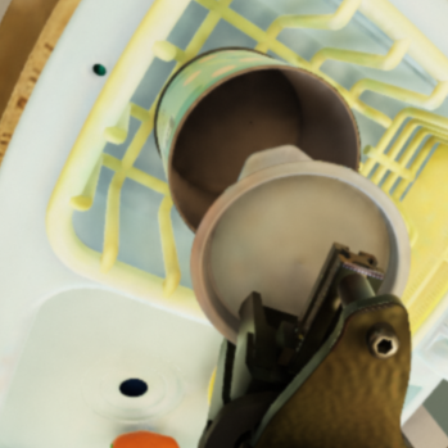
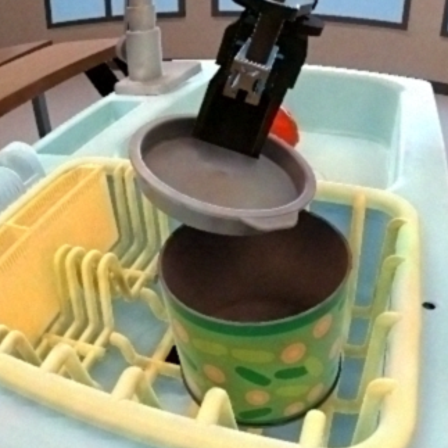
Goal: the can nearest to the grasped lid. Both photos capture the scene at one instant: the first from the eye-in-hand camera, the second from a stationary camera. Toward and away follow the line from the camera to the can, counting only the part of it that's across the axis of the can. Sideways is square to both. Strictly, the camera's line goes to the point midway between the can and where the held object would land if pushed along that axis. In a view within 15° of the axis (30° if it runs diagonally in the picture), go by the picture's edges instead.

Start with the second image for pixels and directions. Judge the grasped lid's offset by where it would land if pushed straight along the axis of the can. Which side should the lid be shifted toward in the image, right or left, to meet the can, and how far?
Right, 10.4 mm

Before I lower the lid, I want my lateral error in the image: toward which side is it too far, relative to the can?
The left.

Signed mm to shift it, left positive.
-10.4 mm

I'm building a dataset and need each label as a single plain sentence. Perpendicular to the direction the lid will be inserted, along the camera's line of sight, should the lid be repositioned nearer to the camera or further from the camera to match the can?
It should be repositioned nearer to the camera.

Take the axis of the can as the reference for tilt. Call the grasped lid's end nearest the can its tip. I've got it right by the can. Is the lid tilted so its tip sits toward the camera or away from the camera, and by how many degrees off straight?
Tip away from the camera, 4.0°

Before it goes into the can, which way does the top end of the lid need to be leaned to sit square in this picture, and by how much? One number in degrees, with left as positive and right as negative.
17.1°
